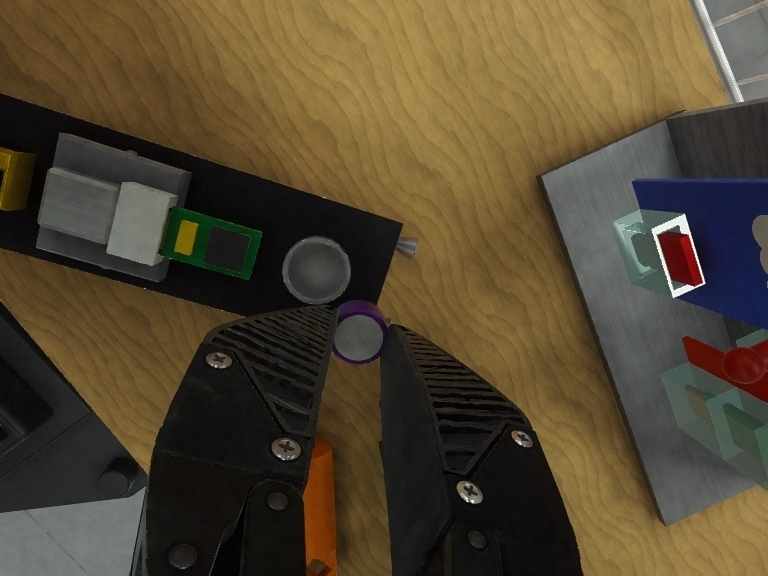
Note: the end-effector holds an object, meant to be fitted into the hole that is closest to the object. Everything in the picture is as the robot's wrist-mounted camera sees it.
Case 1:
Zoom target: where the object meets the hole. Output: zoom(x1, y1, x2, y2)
zoom(240, 200, 470, 430)
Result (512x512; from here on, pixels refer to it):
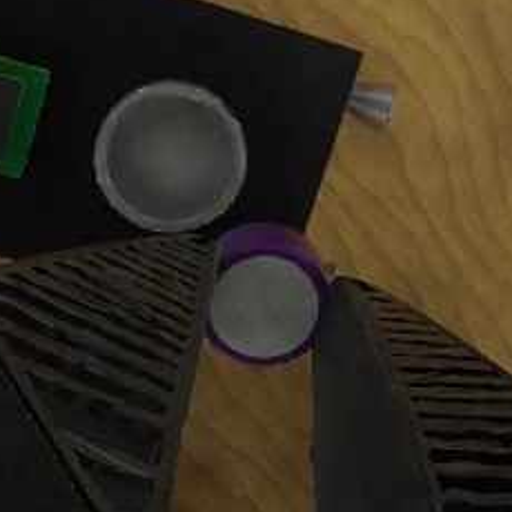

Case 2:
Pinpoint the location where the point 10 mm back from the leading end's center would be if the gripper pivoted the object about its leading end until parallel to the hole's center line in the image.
[265, 301]

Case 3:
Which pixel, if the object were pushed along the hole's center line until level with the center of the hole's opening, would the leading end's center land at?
[257, 252]

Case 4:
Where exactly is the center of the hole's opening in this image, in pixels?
[170, 159]

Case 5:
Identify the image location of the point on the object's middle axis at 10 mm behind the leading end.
[264, 307]

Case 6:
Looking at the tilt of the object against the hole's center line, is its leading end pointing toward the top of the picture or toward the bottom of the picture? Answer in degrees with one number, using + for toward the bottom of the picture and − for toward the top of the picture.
-5

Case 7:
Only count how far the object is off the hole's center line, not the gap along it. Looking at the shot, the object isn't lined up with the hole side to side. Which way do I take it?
Left

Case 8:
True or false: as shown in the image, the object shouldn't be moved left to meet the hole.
False

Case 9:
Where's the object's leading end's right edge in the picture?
[325, 279]

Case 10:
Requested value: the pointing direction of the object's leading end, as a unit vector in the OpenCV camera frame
[-0.08, -0.29, 0.95]

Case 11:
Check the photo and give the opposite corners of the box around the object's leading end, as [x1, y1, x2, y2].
[198, 220, 325, 338]

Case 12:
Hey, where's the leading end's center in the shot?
[262, 280]

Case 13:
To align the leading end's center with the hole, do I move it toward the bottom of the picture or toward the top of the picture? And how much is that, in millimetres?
Up, 15.0 mm

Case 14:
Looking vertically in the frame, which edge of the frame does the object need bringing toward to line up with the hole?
The top edge

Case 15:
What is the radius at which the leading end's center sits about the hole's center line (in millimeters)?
19.8 mm
